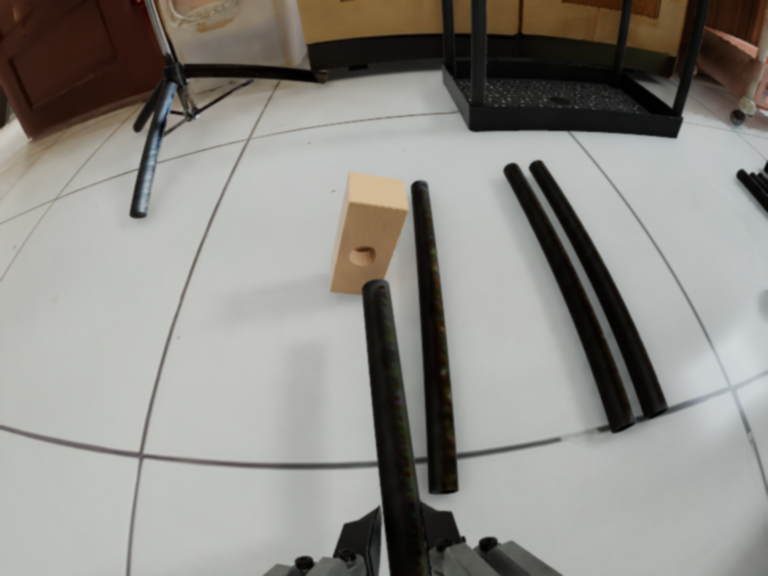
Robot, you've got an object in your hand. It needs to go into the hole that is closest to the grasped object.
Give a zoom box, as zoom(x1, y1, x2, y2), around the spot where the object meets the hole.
zoom(310, 220, 470, 380)
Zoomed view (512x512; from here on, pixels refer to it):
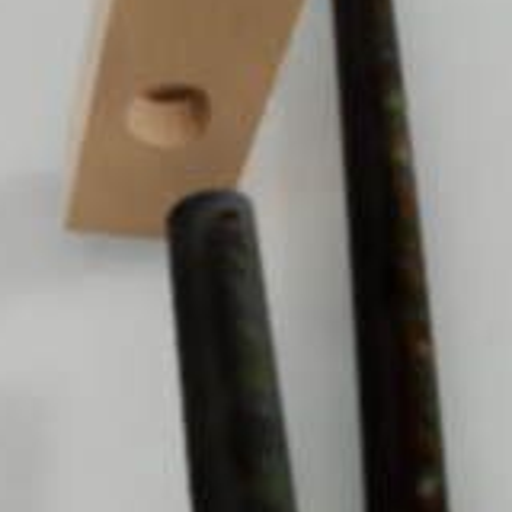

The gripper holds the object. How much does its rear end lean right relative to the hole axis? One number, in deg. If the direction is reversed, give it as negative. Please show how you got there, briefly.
Leading end at [211, 217]
50 mm back along its center line: [235, 431]
If it were straight, that would be at [228, 435]
The difference has a component of 7.4 px right
At about 5.7 px/mm, that's 7.4 / 5.7 = 1.3 mm
Its rear end leans asin(1.3 / 50) = 1° that way, so its leading end points left
Final answer: 1

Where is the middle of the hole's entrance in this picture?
[169, 115]

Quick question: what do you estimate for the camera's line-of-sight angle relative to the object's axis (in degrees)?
49 degrees

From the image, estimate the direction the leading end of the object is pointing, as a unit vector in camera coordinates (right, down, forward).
[-0.10, -0.75, 0.66]

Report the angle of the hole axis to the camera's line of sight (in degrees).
45 degrees

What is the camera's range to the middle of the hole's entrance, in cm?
25.7 cm

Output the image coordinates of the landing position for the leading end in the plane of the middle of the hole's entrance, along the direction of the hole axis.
[203, 119]
